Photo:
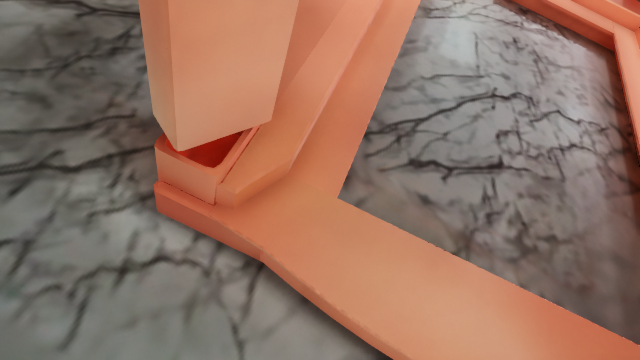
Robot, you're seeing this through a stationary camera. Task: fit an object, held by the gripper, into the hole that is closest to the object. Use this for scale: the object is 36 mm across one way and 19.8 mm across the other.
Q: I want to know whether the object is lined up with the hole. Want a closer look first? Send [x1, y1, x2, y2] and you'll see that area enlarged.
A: [70, 0, 310, 240]
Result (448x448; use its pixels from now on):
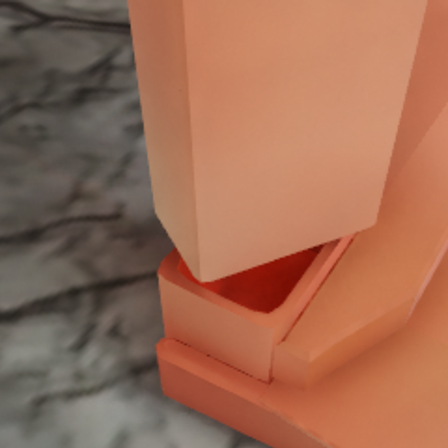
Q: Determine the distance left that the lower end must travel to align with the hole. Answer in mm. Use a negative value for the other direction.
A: -1
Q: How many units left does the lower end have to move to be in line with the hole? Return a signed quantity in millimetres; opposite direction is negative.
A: -1
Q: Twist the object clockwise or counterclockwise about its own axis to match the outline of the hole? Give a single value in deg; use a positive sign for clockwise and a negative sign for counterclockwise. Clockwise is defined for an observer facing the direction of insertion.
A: -33
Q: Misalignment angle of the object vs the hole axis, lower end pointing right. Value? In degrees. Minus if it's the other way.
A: 1
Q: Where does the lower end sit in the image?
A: [269, 214]
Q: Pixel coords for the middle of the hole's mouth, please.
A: [272, 229]
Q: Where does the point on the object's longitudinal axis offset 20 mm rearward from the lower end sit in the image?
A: [274, 132]
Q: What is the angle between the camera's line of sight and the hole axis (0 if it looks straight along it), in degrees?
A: 41°
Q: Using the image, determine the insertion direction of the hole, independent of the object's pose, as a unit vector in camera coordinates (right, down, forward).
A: [-0.27, 0.54, 0.80]
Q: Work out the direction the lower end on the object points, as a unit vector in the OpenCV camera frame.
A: [-0.26, 0.54, 0.80]
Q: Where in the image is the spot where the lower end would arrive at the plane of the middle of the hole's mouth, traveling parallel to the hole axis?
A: [268, 228]
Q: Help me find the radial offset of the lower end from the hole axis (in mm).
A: 1 mm
